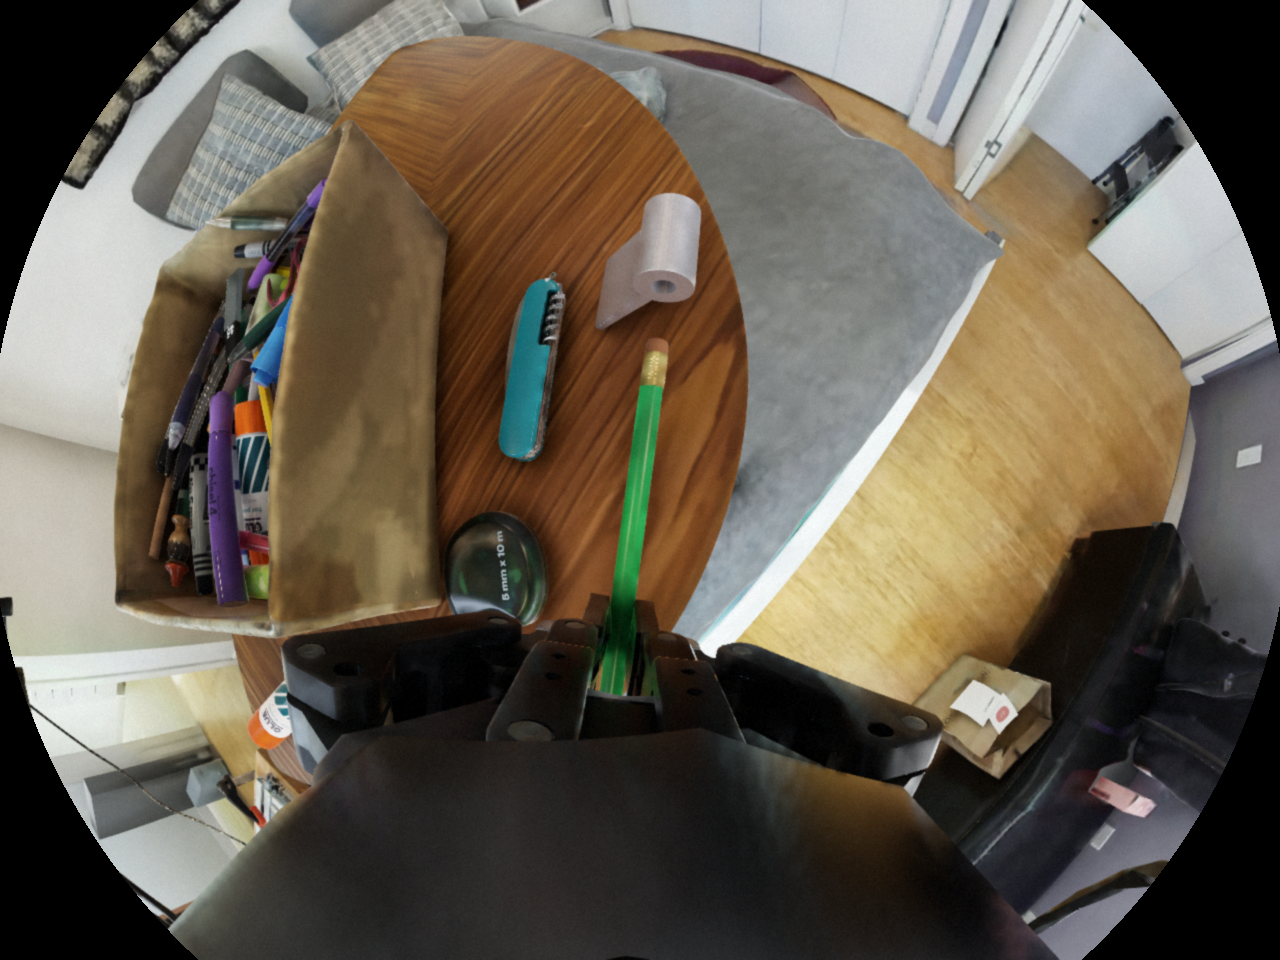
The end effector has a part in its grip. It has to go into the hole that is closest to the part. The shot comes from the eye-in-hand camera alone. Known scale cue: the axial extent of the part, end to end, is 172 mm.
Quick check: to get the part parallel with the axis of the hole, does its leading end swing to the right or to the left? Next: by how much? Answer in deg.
0°

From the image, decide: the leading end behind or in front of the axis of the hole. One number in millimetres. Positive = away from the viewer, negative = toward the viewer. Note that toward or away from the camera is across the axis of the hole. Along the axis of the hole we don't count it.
-4

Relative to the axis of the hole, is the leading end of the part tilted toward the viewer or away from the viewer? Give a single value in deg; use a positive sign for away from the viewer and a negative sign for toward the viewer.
-1
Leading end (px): (657, 341)
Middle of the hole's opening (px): (663, 287)
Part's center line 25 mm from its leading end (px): (649, 403)
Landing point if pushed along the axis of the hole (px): (665, 282)
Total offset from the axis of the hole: 4 mm
